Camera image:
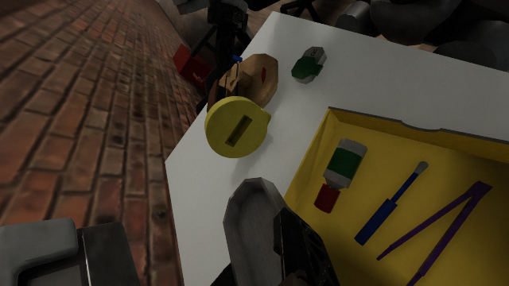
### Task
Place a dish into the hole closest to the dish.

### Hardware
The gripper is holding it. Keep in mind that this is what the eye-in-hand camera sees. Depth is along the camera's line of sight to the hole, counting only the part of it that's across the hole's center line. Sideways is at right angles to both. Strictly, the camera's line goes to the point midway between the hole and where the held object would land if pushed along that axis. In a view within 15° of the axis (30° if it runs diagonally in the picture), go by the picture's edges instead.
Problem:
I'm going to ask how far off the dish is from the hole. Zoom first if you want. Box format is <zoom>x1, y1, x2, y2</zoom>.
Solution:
<zoom>100, 56, 330, 286</zoom>
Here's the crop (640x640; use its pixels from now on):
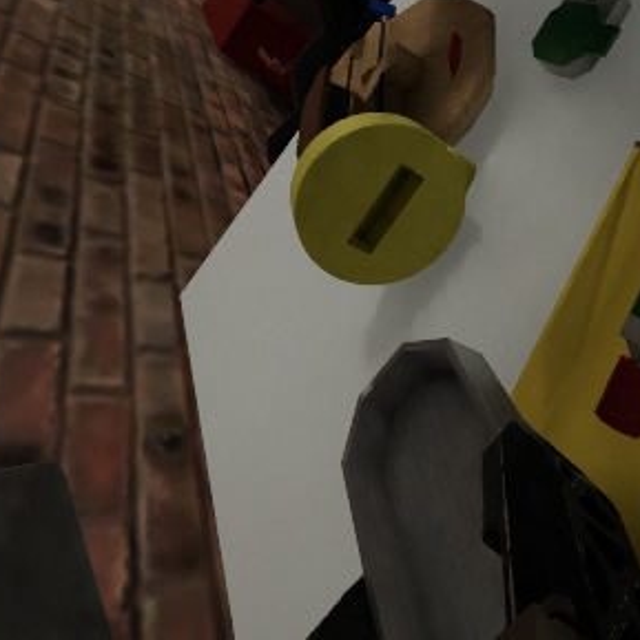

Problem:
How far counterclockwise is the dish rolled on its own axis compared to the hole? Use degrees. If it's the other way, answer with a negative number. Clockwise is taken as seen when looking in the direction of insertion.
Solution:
-2

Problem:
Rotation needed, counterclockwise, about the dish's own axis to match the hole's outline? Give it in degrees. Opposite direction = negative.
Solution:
2

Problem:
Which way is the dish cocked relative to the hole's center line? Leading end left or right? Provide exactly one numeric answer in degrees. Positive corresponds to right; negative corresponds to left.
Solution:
1
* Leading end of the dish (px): (398, 376)
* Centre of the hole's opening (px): (385, 210)
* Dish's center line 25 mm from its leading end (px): (417, 426)
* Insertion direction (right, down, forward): [-0.34, -0.45, 0.82]
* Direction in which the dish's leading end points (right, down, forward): [-0.32, -0.46, 0.83]
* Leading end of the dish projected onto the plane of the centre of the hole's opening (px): (333, 219)
